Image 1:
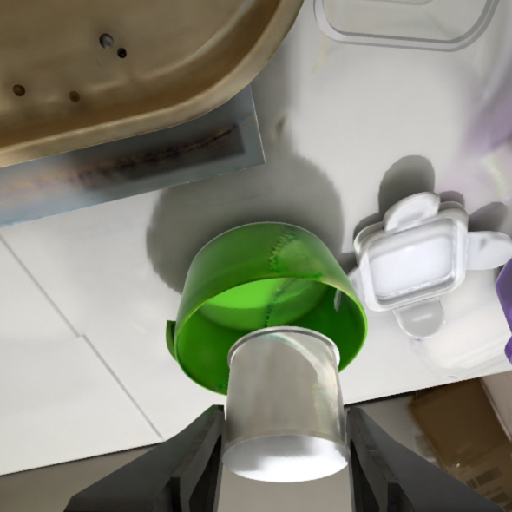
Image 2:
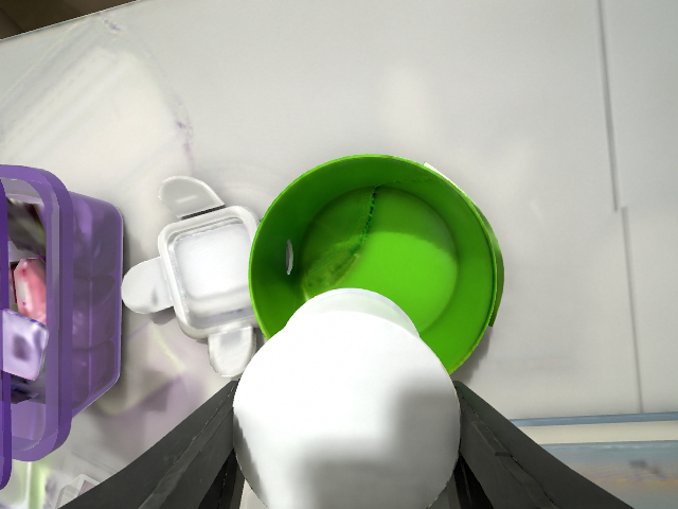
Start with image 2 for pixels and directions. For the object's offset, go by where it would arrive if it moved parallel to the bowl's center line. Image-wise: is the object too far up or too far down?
Too far down
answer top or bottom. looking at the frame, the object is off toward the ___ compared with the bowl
bottom
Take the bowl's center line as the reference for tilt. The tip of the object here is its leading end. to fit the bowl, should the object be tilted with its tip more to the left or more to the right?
right
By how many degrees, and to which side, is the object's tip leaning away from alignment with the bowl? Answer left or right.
8 degrees, left
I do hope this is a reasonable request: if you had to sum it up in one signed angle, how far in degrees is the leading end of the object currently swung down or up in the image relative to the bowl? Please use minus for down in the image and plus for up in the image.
-3°
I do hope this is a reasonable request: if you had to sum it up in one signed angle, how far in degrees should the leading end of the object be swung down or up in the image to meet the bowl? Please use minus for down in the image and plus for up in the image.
+3°
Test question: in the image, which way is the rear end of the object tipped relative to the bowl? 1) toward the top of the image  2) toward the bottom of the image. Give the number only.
1
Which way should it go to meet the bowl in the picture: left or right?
Right
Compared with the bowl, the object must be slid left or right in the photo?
Right
